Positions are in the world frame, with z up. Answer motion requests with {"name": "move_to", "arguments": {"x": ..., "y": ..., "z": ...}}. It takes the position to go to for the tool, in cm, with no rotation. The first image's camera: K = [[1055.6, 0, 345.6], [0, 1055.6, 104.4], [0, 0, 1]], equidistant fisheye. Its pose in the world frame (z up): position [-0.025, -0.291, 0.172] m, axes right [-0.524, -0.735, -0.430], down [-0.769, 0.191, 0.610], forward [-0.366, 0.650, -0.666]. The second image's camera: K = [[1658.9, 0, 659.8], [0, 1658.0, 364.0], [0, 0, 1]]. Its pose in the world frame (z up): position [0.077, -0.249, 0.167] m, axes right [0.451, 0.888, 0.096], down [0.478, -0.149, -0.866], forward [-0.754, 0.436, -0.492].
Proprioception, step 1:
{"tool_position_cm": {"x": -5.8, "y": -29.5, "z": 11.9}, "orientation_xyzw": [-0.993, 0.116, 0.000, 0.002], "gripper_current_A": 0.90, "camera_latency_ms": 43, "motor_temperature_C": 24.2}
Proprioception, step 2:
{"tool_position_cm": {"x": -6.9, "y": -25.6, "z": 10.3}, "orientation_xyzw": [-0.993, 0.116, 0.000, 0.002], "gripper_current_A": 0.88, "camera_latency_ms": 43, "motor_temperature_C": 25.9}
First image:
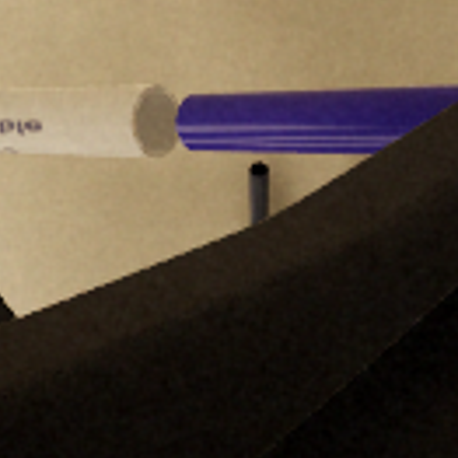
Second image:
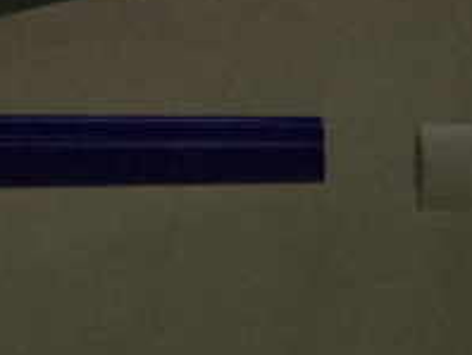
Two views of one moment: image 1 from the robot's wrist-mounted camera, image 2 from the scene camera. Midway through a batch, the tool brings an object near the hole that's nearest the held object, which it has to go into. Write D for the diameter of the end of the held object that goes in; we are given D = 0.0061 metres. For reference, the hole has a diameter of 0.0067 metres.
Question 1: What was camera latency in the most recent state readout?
43 ms
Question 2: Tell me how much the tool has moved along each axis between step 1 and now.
{"x": -1.1, "y": 3.9, "z": -1.6}
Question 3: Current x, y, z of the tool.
{"x": -6.9, "y": -25.6, "z": 10.3}
